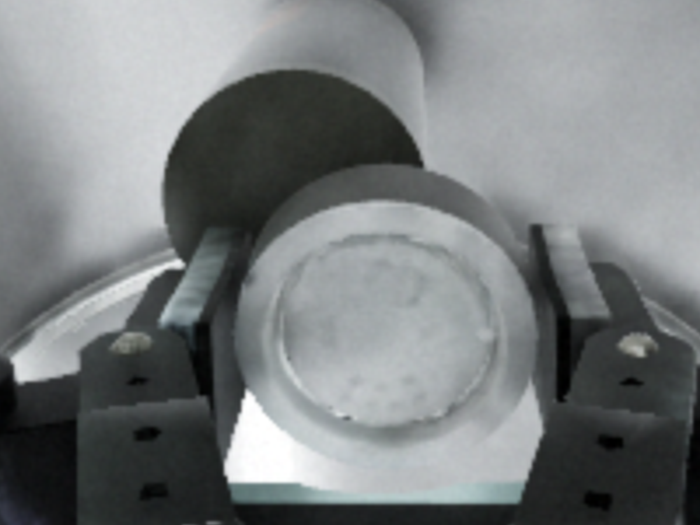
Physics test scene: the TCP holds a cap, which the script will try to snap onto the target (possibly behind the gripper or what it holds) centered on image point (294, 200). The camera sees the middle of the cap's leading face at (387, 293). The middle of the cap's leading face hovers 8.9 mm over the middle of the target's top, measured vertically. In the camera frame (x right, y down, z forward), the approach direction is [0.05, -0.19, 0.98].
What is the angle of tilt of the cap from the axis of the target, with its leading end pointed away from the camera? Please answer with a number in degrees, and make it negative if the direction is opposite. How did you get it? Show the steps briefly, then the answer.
If it were straight, the cap would be seen about 23° from end-on
It's seen about 30° from end-on
Its tail end leans 30 - 23 = 7° further from the camera, so its leading end points nearer to the camera
Final answer: -7
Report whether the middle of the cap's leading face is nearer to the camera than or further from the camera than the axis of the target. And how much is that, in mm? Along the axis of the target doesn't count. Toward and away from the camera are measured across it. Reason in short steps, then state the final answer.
Leading end at (387, 293), target at (294, 200)
Gap along the axis ≈ 8.9 mm
Pushed straight on, it lands at (387, 270)
Its miss has a component of 56.0 px further from the camera
Scale that way ≈ 6.29 px/mm
Offset = 56.0 / 6.29 = 8.9 mm
Final answer: further, 8.9 mm
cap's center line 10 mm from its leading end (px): (385, 331)
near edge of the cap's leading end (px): (406, 164)
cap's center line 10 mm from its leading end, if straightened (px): (386, 323)
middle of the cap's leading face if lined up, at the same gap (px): (289, 220)
